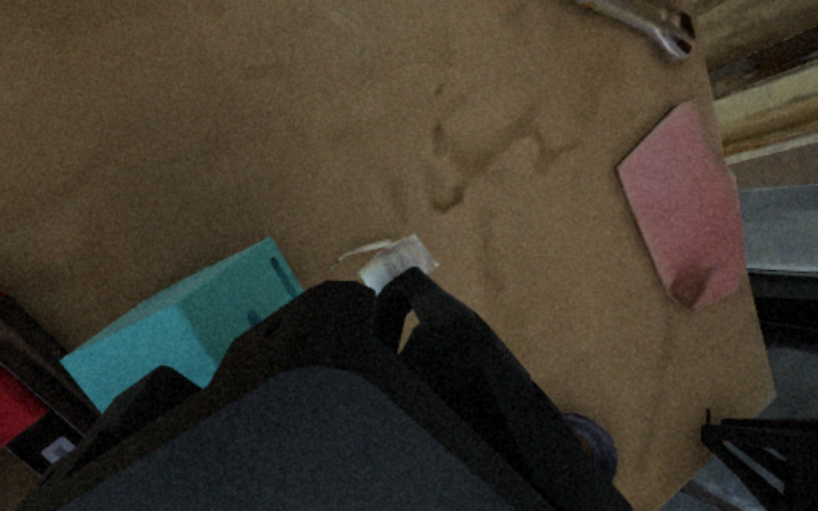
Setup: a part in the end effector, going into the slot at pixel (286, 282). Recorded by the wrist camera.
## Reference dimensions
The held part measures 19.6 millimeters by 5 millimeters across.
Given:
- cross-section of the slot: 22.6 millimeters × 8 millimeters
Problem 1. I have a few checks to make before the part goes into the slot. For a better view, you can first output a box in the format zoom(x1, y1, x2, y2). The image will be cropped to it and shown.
zoom(230, 190, 490, 450)
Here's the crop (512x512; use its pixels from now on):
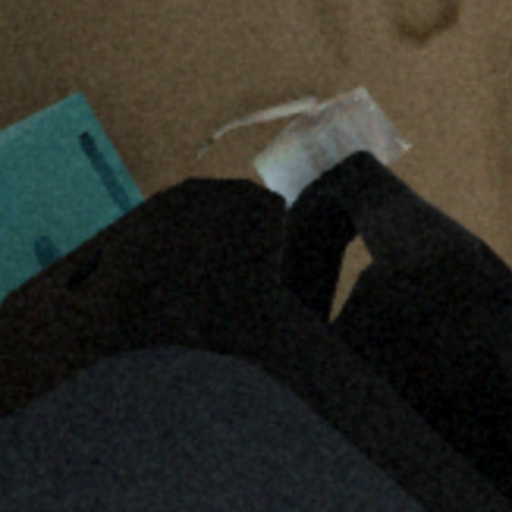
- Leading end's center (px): (270,190)
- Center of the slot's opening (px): (110,181)
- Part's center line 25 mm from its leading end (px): (383,122)
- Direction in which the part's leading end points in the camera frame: [-0.85, 0.52, 0.01]
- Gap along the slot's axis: 3.02 cm
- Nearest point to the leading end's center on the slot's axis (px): (243,116)
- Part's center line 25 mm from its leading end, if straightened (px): (389,133)
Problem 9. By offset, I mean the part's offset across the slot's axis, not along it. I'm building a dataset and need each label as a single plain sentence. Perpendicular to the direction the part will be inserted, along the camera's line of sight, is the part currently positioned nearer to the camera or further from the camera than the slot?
It is positioned nearer to the camera.
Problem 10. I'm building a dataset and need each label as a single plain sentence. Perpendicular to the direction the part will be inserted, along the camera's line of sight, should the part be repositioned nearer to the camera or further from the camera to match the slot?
It should be repositioned further from the camera.
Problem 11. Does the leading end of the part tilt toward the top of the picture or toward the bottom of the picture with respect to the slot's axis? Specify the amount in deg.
Down, 5 degrees
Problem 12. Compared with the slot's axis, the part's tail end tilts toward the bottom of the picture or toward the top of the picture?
Up
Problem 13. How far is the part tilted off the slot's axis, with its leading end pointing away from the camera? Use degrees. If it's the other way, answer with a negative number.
-2
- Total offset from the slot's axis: 1.79 cm
